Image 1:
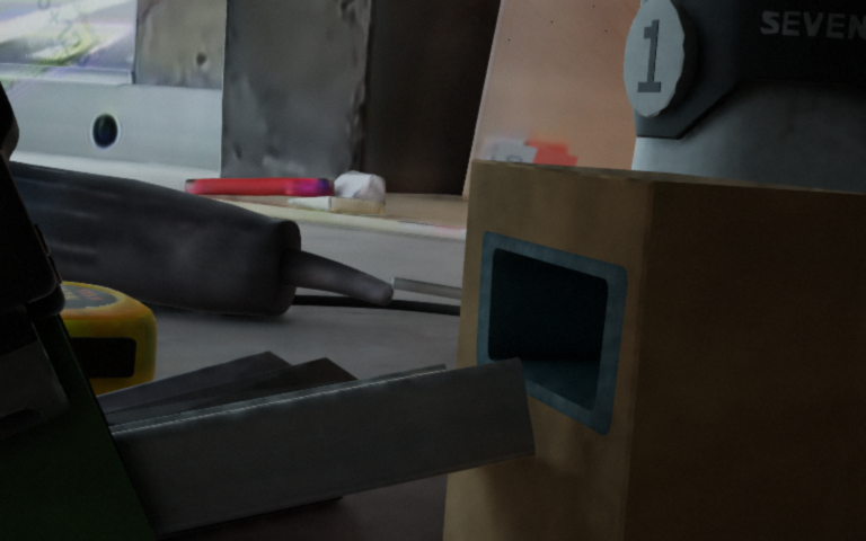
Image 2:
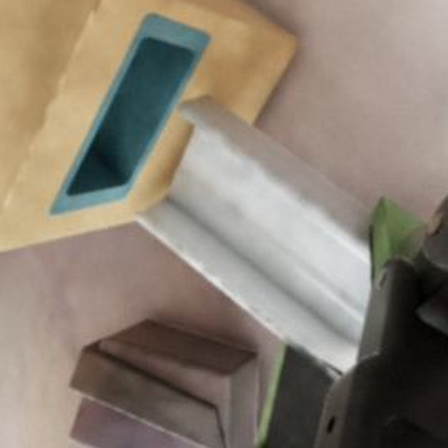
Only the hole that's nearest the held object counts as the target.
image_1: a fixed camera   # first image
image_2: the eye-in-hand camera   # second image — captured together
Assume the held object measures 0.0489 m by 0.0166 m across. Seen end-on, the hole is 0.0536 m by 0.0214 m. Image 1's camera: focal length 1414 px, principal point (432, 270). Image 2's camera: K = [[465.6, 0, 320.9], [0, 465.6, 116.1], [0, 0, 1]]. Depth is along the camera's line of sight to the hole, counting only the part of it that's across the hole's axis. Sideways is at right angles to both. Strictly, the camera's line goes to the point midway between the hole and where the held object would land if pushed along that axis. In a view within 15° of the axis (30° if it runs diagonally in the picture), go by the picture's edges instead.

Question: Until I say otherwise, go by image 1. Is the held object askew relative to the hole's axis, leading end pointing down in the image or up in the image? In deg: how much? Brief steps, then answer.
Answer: Leading end at (485, 406)
50 mm back along its center line: (211, 460)
If it were straight, that would be at (208, 402)
The difference has a component of 58.9 px down in the image
At about 5.89 px/mm, that's 58.9 / 5.89 = 10.0 mm
Its tail end leans asin(10.0 / 50) = 12° that way, so its leading end points up in the image
Answer: up, 12°
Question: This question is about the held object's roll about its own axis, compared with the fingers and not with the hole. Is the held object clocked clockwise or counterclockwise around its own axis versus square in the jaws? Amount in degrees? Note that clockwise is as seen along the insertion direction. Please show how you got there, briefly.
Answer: Across its leading end, its midline runs from (477, 360) to (493, 451)
Square in the fingers, that would run from (479, 361) to (490, 450)
So it's rolled about 11° counterclockwise
Answer: counterclockwise, 11°
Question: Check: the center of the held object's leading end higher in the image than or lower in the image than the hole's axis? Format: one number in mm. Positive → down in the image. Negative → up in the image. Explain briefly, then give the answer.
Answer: Leading end at (485, 406), hole at (540, 322)
Gap along the axis ≈ 5.2 mm
Pushed straight in, it lands at (512, 406)
Its miss has a component of 84.3 px down in the image
Scale that way ≈ 5.63 px/mm
Offset = 84.3 / 5.63 = 15.0 mm
Answer: 15.0
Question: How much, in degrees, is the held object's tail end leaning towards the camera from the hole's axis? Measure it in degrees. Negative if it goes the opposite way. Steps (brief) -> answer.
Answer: If it were straight, the held object would be seen about 70° from end-on
It's seen about 73° from end-on
Its tail end leans 73 - 70 = 3° farther from the camera, so its leading end points closer to the camera
Answer: -3
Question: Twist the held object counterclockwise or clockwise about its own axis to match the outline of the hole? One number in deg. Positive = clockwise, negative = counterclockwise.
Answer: 12
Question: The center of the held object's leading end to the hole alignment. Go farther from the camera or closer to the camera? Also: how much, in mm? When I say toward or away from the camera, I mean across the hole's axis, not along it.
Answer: closer, 13.0 mm
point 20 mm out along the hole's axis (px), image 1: (430, 319)
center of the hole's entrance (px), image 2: (133, 120)
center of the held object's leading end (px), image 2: (171, 156)
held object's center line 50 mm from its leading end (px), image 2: (292, 250)
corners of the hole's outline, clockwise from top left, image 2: (143, 36), (199, 48), (125, 187), (64, 196)
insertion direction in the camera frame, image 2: [-0.73, -0.57, 0.37]
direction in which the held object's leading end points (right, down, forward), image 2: [-0.81, -0.56, 0.18]
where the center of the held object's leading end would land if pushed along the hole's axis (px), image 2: (161, 146)
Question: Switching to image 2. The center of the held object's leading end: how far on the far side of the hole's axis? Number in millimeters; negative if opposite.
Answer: 19.8
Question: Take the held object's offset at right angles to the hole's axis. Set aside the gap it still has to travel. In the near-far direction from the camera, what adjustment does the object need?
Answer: Move it nearer the camera.
